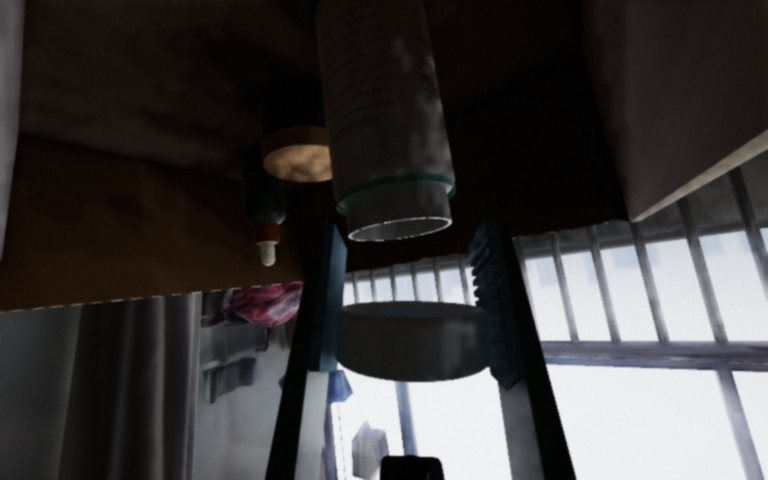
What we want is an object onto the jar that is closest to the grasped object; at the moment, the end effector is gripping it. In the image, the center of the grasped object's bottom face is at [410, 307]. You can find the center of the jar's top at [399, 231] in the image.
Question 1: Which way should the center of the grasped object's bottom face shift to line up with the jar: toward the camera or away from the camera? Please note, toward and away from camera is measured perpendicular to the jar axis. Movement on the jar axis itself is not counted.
Away
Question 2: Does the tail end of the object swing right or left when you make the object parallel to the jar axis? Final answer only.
Right
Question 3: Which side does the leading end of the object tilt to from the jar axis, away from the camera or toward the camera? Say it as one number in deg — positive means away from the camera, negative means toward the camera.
0
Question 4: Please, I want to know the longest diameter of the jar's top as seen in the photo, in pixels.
105
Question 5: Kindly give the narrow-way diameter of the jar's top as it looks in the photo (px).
18
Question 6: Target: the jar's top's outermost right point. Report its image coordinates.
[451, 223]
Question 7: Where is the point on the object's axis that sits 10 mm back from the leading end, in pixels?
[410, 337]
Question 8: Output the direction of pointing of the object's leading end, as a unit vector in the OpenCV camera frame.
[0.00, -0.99, 0.13]
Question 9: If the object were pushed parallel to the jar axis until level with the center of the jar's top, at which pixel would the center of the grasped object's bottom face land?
[398, 223]
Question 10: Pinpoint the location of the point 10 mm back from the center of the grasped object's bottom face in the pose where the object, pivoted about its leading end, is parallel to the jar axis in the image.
[414, 337]
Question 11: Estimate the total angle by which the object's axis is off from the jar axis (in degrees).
7
